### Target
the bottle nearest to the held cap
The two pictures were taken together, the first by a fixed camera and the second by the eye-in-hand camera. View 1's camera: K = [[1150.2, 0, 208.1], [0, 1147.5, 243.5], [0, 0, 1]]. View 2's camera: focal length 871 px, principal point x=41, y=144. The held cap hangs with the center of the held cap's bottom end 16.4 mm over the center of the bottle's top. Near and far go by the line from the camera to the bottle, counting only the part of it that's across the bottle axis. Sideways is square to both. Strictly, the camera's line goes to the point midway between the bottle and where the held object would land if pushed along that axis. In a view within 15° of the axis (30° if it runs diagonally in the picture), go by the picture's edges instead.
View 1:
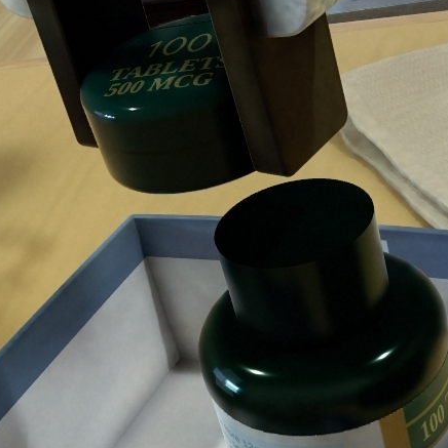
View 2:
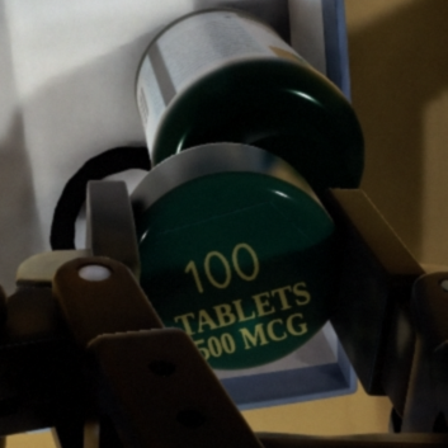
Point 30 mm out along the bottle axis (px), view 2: x=318, y=266
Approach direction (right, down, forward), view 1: [0.24, 0.82, 0.51]
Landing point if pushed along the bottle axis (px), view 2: x=207, y=204
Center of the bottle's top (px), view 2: x=281, y=203
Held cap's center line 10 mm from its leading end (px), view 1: x=192, y=93
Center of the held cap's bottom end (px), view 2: x=219, y=236
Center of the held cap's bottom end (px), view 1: x=206, y=139
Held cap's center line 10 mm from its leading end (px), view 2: x=226, y=259
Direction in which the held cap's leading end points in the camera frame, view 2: [0.05, -0.34, 0.94]

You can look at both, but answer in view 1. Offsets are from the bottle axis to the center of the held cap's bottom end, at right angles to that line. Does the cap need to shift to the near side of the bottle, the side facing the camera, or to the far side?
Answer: near

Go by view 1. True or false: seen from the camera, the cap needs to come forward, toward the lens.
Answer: True
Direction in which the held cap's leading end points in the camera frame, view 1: [0.27, 0.81, 0.52]

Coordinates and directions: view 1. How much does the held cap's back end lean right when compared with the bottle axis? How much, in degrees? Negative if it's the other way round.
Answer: -1
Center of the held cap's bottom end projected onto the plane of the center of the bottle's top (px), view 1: x=226, y=211
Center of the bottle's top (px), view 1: x=293, y=220
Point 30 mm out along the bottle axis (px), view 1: x=258, y=79

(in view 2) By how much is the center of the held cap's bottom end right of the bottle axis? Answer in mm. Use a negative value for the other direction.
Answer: -14.2
